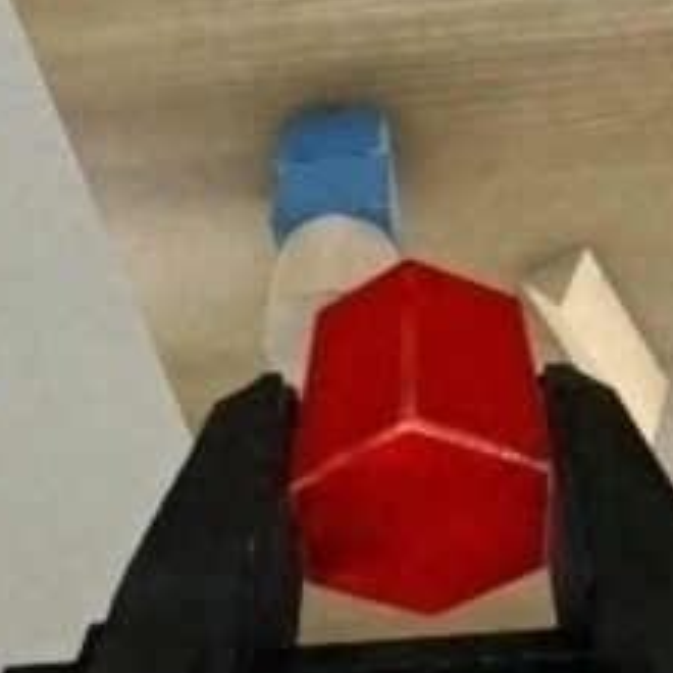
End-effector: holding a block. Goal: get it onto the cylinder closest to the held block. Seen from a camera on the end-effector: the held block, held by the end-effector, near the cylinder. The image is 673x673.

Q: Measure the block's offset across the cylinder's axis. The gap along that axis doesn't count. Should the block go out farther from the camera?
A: Yes
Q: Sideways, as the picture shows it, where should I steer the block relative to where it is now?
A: Further left
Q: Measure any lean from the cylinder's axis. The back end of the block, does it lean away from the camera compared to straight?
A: No
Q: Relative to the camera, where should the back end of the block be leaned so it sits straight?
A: Away from the camera
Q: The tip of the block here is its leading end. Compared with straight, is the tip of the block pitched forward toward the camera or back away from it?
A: The tip is pitched back away from the camera.
